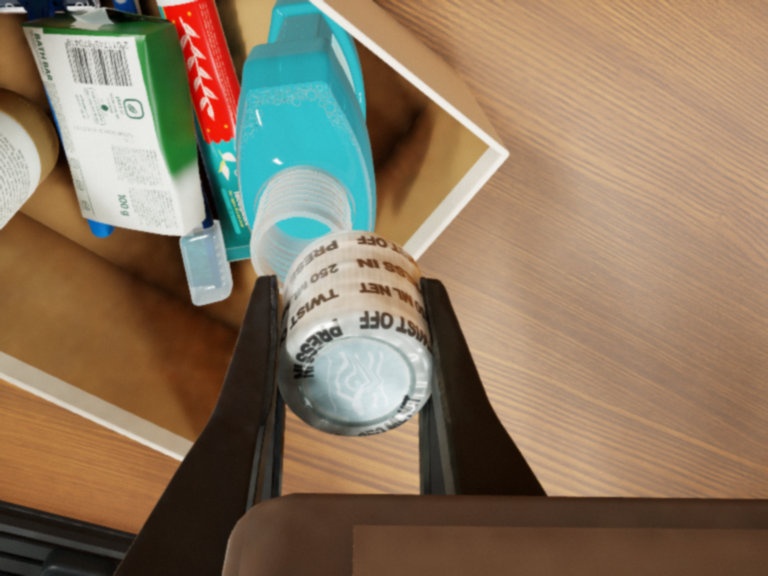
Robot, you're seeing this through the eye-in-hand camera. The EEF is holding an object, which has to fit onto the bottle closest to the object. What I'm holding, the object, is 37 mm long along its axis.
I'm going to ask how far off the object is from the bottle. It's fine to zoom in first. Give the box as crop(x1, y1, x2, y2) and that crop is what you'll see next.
crop(220, 90, 590, 460)
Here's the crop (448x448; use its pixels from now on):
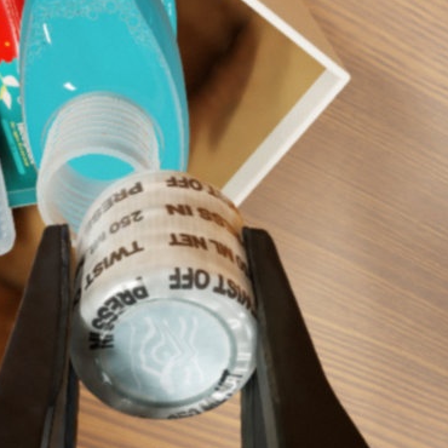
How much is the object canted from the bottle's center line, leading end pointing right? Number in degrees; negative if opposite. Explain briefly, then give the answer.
Leading end at (161, 235)
30 mm back along its center line: (164, 329)
If it were straight, that would be at (164, 329)
The difference has a component of 0.2 px left
At about 6.0 px/mm, that's 0.2 / 6.0 = 0.0 mm
Its back end leans asin(0.0 / 30) = 0° that way
Final answer: 0
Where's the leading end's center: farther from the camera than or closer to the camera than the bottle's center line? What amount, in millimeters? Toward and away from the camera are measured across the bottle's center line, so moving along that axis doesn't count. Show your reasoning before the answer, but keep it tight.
Leading end at (161, 235), bottle at (97, 201)
Gap along the axis ≈ 2.8 mm
Pushed straight on, it lands at (161, 228)
Its miss has a component of 24.4 px farther from the camera
Scale that way ≈ 4.36 px/mm
Offset = 24.4 / 4.36 = 5.6 mm
Final answer: 5.6 mm farther
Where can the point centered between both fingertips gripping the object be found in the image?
(164, 247)
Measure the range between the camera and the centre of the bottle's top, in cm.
15.8 cm
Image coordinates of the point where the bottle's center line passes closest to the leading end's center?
(96, 208)
